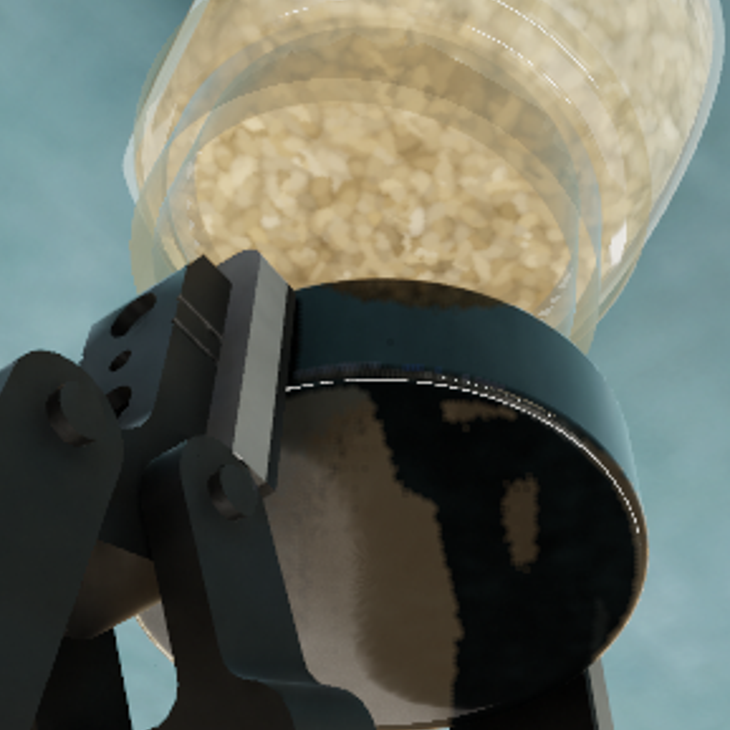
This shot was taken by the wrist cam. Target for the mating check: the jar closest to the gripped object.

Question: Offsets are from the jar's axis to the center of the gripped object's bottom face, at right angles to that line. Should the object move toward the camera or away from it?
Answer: toward

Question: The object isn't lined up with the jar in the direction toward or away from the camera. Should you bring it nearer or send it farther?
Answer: Nearer

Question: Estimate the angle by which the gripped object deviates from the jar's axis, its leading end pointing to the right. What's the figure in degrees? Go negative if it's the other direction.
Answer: -7

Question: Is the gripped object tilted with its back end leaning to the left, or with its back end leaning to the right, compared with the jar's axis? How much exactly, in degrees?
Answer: 7 deg right

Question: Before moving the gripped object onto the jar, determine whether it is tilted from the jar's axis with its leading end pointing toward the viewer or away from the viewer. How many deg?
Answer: 2 deg away

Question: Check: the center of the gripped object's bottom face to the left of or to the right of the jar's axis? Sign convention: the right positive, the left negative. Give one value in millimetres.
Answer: 9

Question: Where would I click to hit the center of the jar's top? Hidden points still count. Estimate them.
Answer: (361, 292)

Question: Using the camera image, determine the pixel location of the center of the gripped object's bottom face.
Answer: (386, 472)

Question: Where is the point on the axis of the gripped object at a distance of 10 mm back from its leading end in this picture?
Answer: (384, 526)

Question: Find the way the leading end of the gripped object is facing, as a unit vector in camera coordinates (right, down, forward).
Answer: [-0.01, -0.60, 0.80]

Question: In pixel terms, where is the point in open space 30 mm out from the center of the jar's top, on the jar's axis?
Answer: (316, 454)

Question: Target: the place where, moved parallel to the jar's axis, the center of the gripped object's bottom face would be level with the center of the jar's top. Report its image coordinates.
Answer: (394, 435)
